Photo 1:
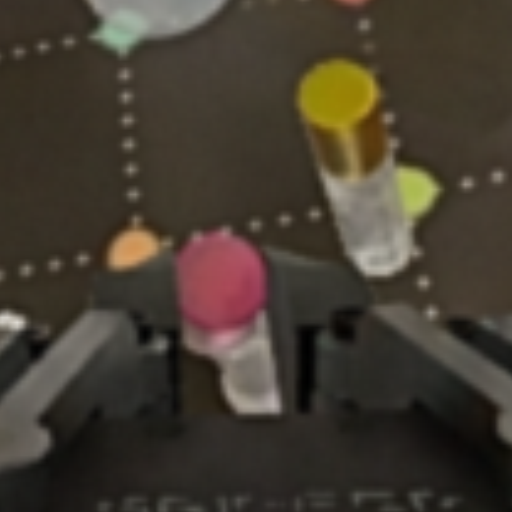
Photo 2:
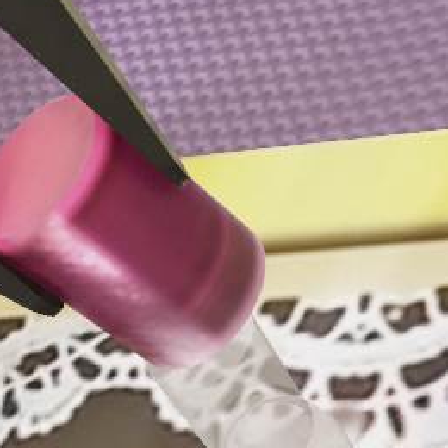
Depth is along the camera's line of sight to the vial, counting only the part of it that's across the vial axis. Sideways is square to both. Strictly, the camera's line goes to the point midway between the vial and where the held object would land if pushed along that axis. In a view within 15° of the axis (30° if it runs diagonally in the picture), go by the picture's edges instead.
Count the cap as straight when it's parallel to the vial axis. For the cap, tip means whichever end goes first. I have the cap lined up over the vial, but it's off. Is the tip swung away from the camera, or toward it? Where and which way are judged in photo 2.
Toward the camera.
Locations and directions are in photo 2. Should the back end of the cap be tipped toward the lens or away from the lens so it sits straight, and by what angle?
Toward the lens, 10.7°
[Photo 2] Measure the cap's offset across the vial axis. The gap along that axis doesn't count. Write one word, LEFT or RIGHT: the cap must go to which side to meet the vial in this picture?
LEFT
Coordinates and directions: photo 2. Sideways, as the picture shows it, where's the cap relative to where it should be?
Too far right
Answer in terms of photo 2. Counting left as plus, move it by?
2.6 mm
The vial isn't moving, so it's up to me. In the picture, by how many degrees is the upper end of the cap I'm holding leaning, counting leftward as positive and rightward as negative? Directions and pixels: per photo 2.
14.5°
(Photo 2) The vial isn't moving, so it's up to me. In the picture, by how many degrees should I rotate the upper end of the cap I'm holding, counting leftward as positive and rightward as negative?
-14.5°
